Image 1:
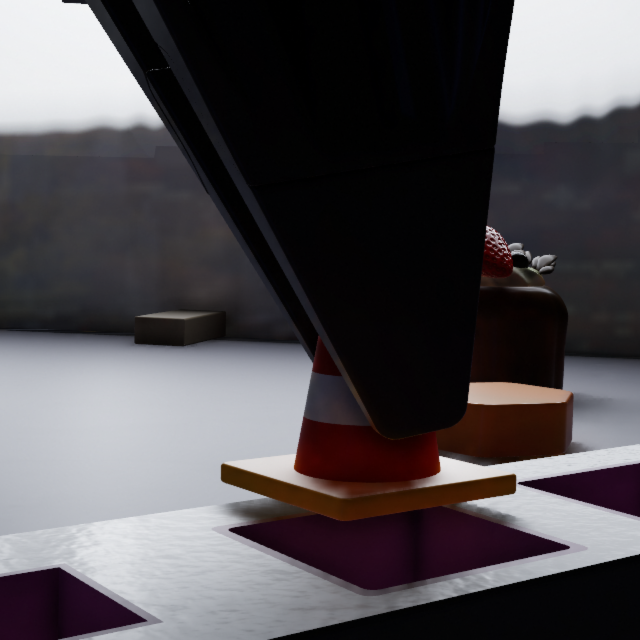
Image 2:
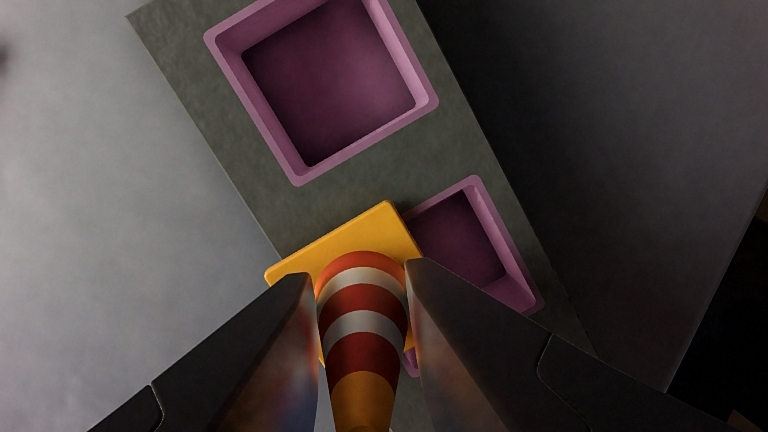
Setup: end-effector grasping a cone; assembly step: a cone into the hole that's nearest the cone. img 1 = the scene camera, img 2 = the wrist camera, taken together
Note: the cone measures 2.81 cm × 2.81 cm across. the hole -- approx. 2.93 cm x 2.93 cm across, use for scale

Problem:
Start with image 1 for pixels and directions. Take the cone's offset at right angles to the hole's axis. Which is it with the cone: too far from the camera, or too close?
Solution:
Too far from the camera, 15.9 mm.

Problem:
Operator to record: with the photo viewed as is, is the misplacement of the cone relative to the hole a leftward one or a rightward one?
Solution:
Leftward

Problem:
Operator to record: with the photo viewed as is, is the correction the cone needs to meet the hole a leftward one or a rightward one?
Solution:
Rightward

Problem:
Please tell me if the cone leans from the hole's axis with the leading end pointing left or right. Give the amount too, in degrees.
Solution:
0°

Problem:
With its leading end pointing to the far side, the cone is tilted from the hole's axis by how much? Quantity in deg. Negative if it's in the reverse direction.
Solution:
-1

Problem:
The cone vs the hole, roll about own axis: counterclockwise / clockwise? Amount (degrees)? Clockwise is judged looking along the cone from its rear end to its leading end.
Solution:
Counterclockwise, 1°
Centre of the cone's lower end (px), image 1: [367, 487]
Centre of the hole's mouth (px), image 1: [397, 538]
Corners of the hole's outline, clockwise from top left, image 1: [224, 528], [417, 498], [574, 547], [370, 591]
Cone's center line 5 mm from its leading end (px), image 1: [368, 449]
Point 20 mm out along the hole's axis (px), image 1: [401, 368]
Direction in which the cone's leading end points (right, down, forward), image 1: [-0.02, 1.00, 0.03]
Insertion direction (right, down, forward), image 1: [-0.03, 1.00, 0.05]
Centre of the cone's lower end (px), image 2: [363, 293]
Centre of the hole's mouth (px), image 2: [443, 280]
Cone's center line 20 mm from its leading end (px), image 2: [363, 338]
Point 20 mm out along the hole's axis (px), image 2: [465, 319]
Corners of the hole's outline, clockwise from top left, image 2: [344, 255], [473, 182], [537, 303], [415, 370]
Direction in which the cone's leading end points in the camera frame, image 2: [-0.04, -0.19, 0.98]
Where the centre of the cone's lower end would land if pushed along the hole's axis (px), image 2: [363, 289]
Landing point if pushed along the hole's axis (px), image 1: [366, 505]
